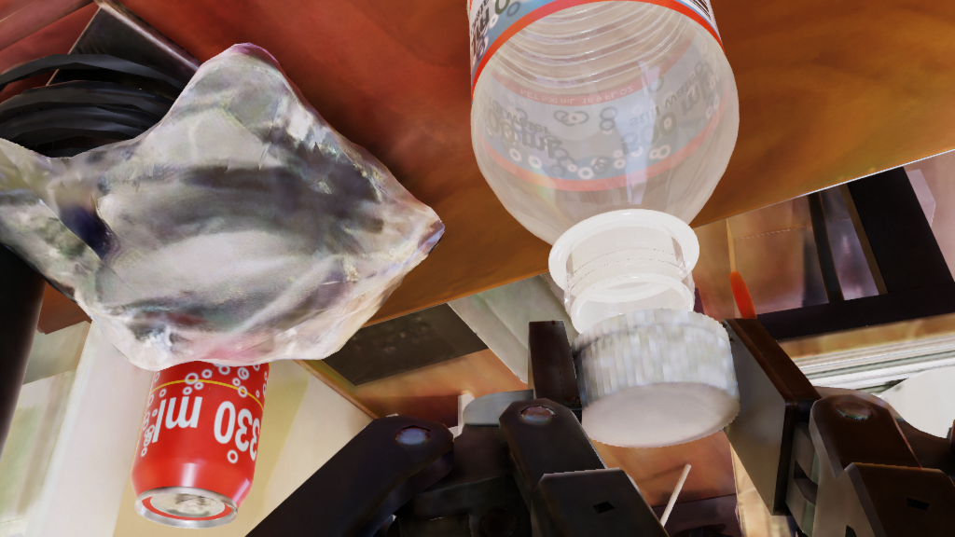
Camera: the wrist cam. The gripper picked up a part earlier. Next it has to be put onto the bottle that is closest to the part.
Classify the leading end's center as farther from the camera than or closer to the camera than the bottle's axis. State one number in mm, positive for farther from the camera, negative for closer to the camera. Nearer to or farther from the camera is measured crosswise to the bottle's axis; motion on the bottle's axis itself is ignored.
-5
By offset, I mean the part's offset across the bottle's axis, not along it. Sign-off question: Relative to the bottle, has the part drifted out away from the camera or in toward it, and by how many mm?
In toward the camera, 5 mm
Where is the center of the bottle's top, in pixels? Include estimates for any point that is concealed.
[632, 314]
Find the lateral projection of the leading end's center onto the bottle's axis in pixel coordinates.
[639, 362]
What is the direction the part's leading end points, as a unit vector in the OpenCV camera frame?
[-0.03, -0.82, 0.57]
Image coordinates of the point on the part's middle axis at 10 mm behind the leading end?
[654, 395]
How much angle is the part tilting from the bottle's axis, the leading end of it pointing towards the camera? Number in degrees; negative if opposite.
2
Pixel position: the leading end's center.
[647, 348]
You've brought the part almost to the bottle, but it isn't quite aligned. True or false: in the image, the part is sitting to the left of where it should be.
False
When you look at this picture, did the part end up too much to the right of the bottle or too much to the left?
right
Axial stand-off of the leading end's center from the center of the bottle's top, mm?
11 mm
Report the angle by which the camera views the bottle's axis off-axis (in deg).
58
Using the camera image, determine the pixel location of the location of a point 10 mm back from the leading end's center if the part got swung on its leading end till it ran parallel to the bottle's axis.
[654, 394]
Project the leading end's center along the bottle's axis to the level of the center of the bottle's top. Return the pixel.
[639, 298]
